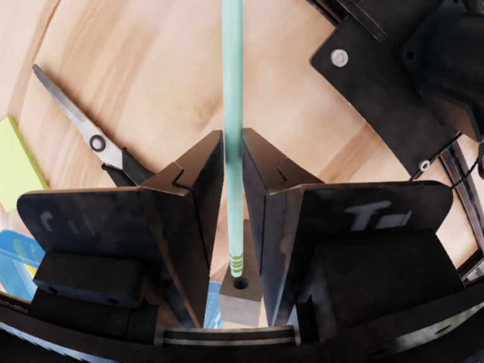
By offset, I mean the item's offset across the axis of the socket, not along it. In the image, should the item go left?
No
